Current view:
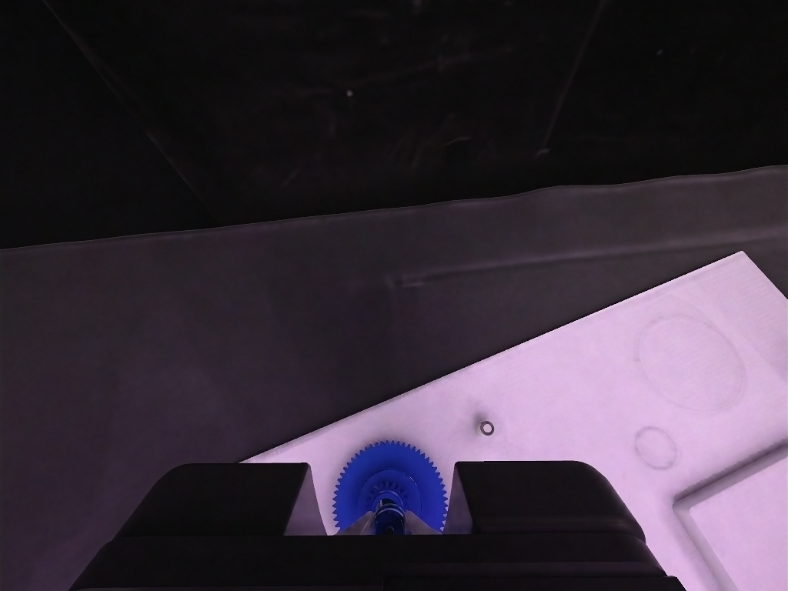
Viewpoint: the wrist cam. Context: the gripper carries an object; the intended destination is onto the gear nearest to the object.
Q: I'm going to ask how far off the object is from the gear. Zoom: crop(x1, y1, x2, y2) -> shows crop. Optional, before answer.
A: crop(340, 440, 450, 550)
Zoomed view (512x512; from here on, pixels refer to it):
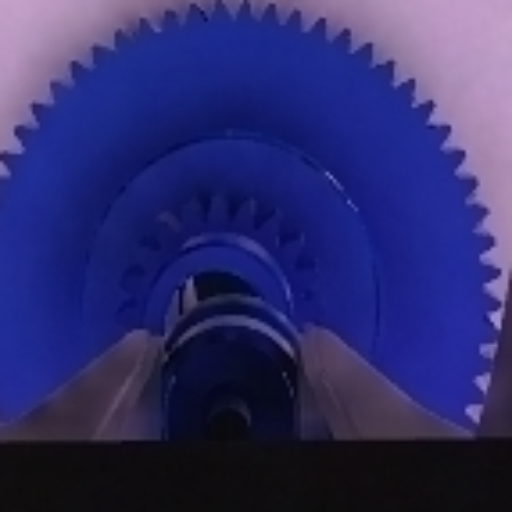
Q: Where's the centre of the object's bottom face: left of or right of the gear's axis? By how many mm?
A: right, 2.2 mm
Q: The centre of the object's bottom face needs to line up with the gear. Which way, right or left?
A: left
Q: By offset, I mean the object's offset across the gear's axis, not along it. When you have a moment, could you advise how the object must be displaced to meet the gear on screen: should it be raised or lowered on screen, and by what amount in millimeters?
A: Raised, 2.5 mm
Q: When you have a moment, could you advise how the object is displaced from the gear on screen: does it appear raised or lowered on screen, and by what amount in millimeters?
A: Lowered, 2.5 mm
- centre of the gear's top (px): x=215, y=329
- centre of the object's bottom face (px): x=232, y=386
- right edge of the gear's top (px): x=293, y=329
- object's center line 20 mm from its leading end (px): x=229, y=431
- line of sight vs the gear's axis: 7°
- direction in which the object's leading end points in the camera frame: [0.00, 0.40, 0.92]
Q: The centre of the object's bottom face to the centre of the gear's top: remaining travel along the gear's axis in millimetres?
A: Can't tell exactly when looking along the axis: probably 5 to 26 mm. A look from the side would help.
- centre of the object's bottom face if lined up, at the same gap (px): x=208, y=354
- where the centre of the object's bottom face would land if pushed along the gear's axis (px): x=237, y=358
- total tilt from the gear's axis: 1°
